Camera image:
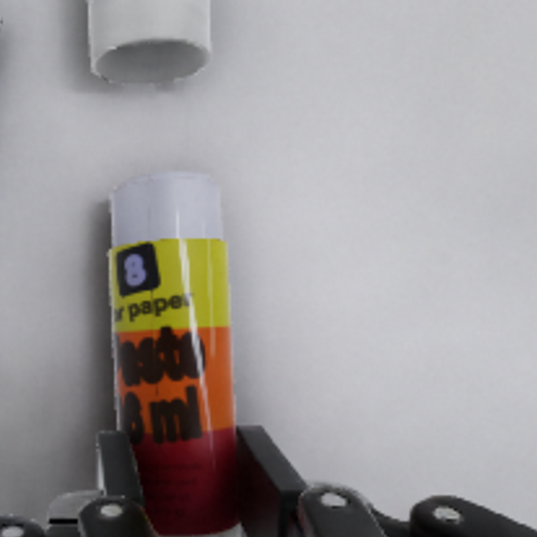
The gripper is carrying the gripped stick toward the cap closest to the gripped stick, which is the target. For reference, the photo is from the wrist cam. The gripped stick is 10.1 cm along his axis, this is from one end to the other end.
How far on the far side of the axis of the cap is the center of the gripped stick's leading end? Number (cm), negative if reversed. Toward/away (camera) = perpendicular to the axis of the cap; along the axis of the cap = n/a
0.21
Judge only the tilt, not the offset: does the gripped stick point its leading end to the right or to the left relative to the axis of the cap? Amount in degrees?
1 degree left
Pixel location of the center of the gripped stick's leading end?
(164, 182)
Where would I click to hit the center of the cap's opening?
(150, 63)
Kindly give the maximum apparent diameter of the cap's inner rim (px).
112
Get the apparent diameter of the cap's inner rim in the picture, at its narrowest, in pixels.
43
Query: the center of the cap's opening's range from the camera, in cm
18.1 cm
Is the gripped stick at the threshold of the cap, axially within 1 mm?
No
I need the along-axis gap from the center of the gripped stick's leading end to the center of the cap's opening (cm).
2.83
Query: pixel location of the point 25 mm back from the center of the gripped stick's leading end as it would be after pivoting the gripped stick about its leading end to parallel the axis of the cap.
(167, 284)
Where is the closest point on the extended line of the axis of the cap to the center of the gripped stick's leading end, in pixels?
(154, 181)
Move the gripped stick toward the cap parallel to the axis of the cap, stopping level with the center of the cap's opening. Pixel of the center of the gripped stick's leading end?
(159, 66)
